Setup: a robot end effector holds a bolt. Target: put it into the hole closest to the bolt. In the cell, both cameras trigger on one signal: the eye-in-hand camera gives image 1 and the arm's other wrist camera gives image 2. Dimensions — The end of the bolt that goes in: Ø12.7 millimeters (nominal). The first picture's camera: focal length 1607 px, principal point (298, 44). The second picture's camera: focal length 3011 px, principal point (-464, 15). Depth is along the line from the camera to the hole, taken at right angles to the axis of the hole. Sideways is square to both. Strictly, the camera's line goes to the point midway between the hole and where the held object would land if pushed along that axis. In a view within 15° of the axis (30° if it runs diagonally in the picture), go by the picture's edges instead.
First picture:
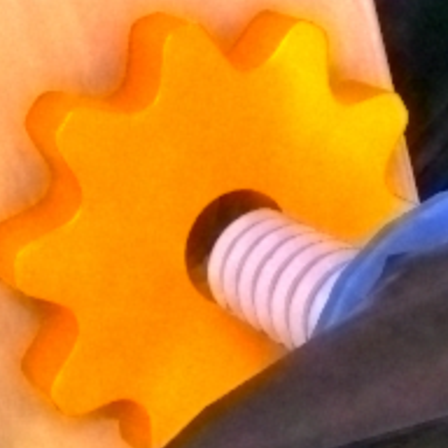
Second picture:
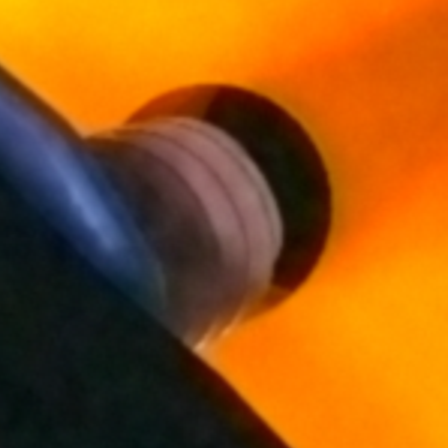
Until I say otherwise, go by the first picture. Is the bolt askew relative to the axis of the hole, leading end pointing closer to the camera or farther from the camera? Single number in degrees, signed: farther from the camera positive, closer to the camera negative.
+5
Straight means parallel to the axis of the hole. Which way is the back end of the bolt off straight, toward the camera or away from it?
Toward the camera, by 5°.
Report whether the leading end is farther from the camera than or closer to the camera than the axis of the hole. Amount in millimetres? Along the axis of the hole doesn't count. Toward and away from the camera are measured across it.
Closer, 0.3 mm
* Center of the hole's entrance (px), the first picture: (238, 247)
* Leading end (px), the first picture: (252, 255)
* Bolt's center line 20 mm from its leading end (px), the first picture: (335, 298)
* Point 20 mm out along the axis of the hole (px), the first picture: (331, 297)
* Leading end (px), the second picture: (190, 210)
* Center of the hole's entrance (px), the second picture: (211, 202)
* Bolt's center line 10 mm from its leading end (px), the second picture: (123, 238)
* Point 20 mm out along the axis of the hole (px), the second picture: (98, 233)
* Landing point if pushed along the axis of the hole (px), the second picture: (209, 205)
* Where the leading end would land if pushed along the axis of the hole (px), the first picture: (237, 246)
